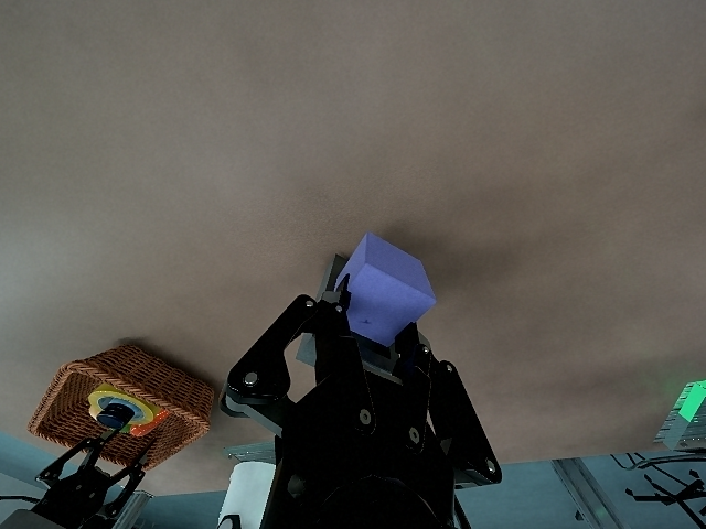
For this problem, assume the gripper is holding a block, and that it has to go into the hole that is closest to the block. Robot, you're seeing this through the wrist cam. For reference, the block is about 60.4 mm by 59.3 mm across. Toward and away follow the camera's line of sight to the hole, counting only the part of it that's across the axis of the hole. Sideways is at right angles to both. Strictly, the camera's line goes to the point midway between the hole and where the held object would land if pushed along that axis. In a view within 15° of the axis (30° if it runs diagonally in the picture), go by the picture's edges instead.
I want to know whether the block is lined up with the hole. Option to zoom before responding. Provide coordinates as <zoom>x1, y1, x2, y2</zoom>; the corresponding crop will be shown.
<zoom>260, 210, 450, 400</zoom>
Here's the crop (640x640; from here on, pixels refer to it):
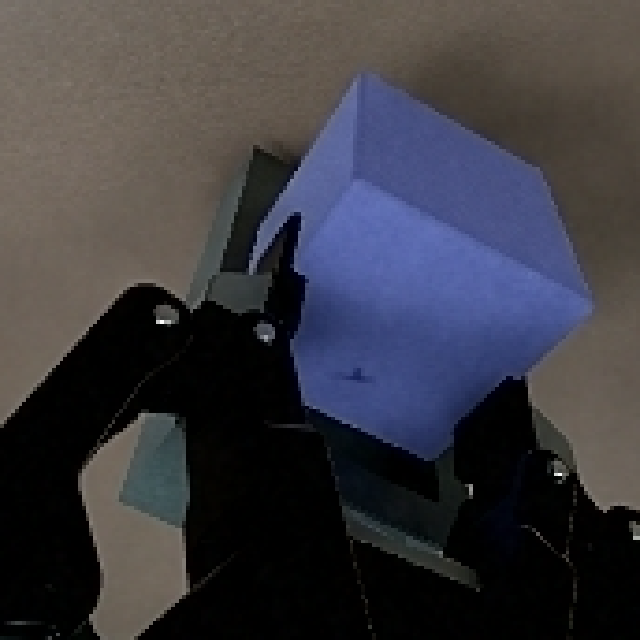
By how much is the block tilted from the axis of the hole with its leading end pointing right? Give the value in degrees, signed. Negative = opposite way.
0
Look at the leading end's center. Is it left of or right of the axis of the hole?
left
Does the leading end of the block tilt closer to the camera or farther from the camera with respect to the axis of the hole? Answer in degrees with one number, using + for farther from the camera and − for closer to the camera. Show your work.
If it were straight, the block would be seen about 57° from end-on
It's seen about 52° from end-on
Its tail end leans 57 - 52 = 5° closer to the camera, so its leading end points farther from the camera
So: +5
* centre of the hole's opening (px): (341, 371)
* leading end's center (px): (336, 335)
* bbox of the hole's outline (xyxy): [232, 261, 441, 505]
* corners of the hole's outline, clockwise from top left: (260, 261), (420, 347), (441, 505), (232, 404)
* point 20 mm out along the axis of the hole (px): (381, 324)
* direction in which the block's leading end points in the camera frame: [-0.49, 0.73, 0.48]
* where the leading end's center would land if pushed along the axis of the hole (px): (322, 352)
